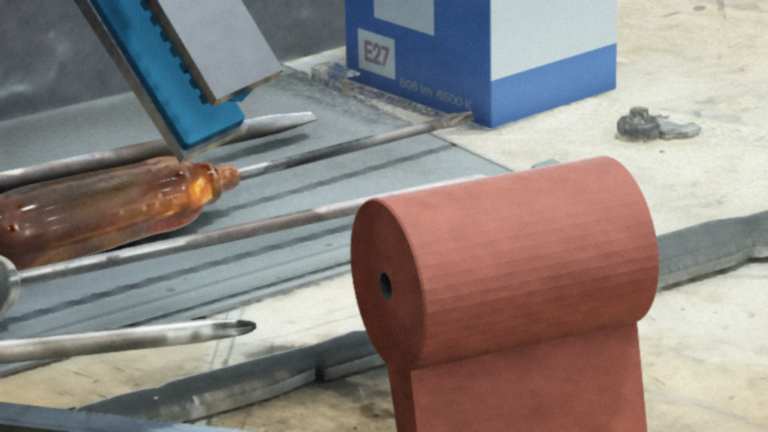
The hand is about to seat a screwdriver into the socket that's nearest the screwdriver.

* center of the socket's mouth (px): [386, 285]
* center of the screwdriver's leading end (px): [256, 325]
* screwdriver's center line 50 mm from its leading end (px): [37, 347]
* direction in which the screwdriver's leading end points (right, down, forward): [0.92, -0.08, 0.40]
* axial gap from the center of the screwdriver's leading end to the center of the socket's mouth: 33.0 mm
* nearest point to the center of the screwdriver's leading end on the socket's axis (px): [251, 312]
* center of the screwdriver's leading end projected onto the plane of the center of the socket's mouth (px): [390, 297]
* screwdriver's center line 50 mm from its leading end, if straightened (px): [40, 369]

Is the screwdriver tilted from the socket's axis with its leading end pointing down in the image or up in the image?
down

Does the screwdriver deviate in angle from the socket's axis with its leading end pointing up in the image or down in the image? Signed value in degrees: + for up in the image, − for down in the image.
-5

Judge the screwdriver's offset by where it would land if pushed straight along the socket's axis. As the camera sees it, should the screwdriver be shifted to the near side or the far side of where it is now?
the far side

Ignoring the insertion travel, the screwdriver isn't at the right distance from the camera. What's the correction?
Move it farther from the camera.
